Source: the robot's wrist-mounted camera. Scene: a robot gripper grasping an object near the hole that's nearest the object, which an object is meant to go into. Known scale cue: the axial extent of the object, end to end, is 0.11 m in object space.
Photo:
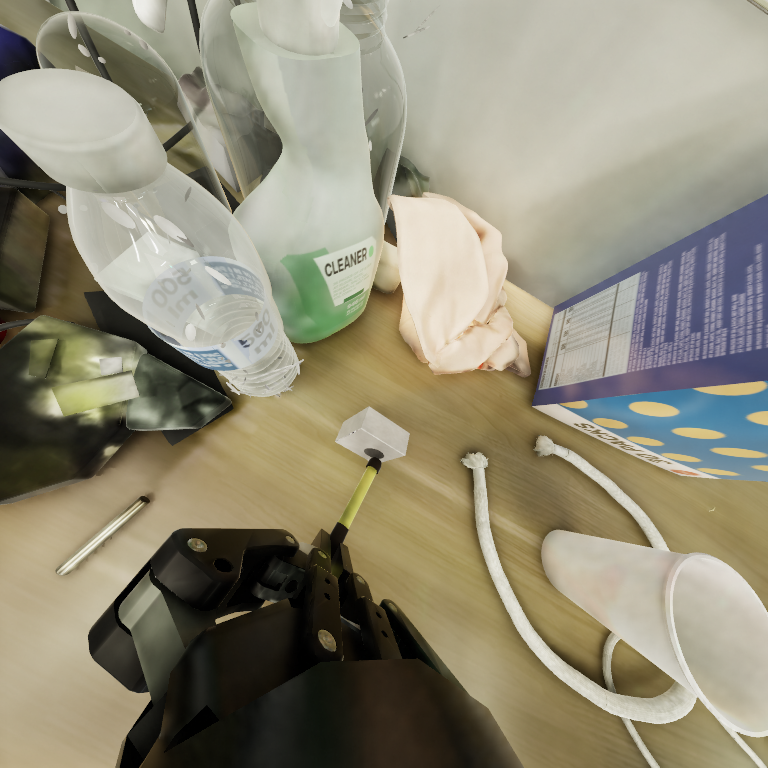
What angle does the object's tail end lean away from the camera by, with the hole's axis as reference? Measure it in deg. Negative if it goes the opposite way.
-4

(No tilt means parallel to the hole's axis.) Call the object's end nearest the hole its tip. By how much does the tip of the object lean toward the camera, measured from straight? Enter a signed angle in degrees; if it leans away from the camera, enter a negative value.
-4°

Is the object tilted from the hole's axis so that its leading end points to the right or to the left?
right

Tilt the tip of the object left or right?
Left
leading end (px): (376, 460)
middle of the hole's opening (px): (373, 453)
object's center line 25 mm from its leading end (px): (360, 486)
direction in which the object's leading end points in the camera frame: [0.48, -0.58, 0.66]
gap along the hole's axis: 3 mm
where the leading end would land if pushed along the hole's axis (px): (377, 457)
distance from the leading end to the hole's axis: 6 mm
